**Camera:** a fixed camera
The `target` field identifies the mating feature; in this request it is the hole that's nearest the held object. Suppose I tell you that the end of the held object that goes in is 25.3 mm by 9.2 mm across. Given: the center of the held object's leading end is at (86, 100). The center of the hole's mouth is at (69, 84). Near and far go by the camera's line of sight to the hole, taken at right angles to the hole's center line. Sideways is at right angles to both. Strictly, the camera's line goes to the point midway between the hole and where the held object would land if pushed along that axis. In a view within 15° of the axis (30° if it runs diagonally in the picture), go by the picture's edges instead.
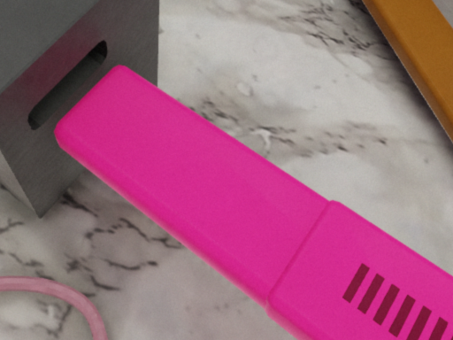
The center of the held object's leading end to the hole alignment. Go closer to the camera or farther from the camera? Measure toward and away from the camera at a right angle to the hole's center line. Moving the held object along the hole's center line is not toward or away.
Closer
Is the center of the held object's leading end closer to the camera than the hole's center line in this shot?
No
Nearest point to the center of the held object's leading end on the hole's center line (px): (80, 93)
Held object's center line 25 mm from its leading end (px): (165, 157)
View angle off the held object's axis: 64°
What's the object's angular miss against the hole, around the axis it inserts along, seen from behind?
4 degrees clockwise
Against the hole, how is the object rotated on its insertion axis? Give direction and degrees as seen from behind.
Clockwise 4°
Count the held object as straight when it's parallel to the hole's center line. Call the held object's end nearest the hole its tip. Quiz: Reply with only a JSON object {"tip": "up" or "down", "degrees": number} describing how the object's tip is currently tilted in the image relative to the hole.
{"tip": "down", "degrees": 2}
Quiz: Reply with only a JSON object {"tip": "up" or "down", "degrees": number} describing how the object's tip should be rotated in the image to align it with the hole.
{"tip": "up", "degrees": 2}
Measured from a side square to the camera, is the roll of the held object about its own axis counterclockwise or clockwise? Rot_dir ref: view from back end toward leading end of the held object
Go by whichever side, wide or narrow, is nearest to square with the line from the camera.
Clockwise
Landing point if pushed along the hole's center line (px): (76, 92)
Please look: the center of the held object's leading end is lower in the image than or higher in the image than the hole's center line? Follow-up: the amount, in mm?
0.5 mm lower
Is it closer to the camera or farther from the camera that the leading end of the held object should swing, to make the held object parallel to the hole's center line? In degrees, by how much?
6° closer
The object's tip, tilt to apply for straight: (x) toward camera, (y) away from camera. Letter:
x
